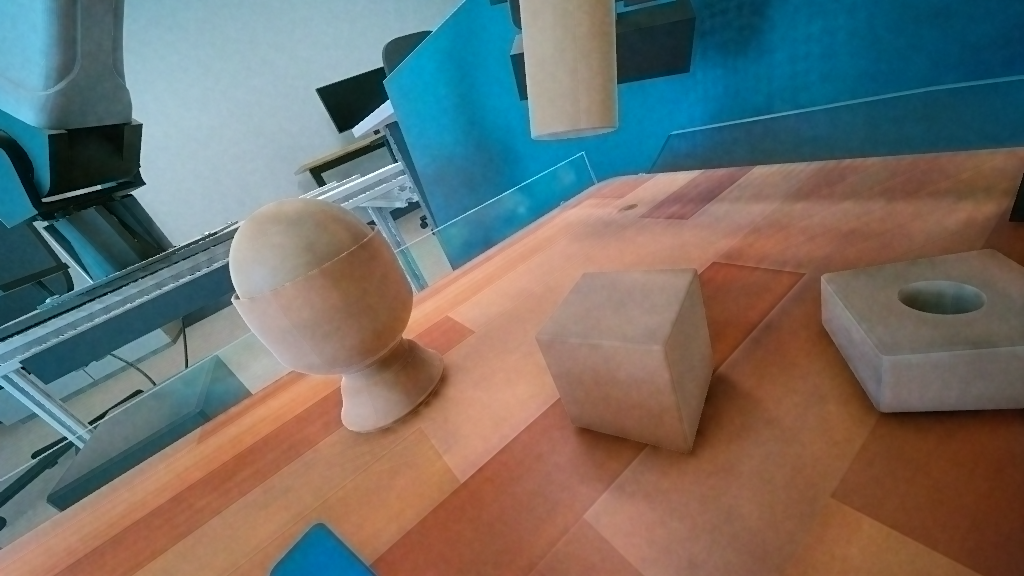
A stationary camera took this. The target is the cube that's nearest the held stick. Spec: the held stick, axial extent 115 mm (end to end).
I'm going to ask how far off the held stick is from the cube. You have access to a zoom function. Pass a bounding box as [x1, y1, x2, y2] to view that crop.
[330, 0, 880, 550]
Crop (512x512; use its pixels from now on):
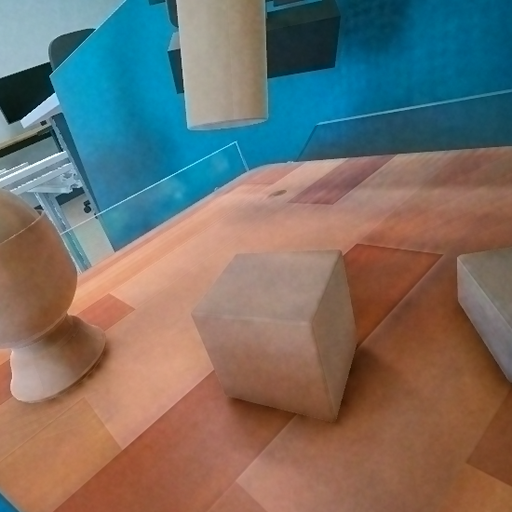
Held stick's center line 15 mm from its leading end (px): (222, 37)
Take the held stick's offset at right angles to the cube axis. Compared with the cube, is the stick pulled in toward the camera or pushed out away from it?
Pulled in
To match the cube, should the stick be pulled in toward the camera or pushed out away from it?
Pushed out
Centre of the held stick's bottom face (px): (227, 125)
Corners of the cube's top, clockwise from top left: (235, 252), (342, 247), (310, 324), (188, 313)
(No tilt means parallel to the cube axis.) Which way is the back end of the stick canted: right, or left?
It's canted right.
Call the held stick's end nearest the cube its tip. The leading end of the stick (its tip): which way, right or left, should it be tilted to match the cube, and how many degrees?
Right, 14°
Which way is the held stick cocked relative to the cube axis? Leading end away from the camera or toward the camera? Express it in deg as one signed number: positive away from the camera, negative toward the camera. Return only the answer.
-12
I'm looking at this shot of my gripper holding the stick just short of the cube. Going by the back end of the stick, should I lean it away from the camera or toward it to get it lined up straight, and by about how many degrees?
Toward the camera, 12°
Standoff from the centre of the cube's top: 38 mm
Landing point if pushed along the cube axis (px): (273, 283)
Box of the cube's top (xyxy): [188, 247, 342, 324]
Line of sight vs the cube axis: 58°
